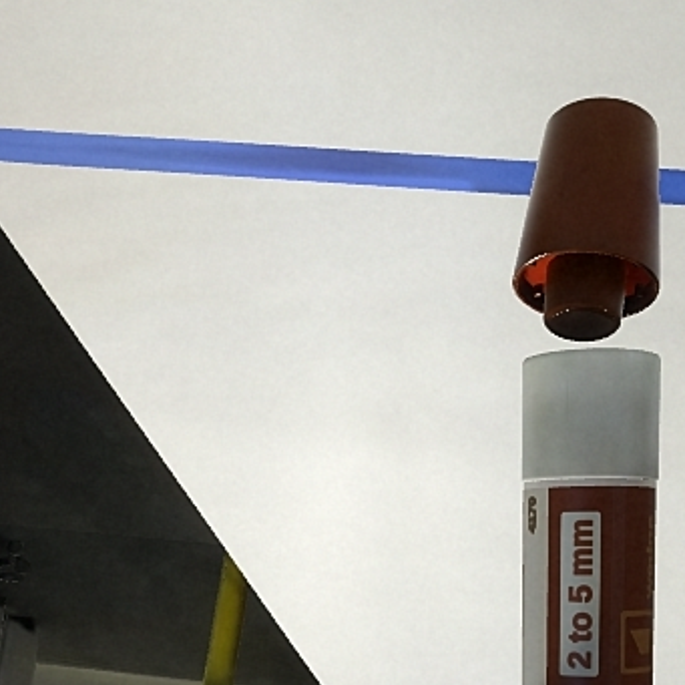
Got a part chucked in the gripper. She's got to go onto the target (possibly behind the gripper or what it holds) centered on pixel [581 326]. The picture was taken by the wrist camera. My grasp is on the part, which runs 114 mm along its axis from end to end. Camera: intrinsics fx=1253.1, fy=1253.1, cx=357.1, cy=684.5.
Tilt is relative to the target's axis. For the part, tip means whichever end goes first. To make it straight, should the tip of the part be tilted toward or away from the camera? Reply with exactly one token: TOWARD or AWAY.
AWAY
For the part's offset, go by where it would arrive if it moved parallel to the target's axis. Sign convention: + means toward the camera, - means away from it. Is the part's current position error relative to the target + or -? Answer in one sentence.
The error is -.
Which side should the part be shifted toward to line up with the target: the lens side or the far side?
the lens side
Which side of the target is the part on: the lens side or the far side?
the far side
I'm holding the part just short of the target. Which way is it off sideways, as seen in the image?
Right.
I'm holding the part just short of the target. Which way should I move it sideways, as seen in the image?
Left.
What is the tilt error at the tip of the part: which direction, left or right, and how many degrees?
Left, 5°
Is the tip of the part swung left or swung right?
It's swung left.
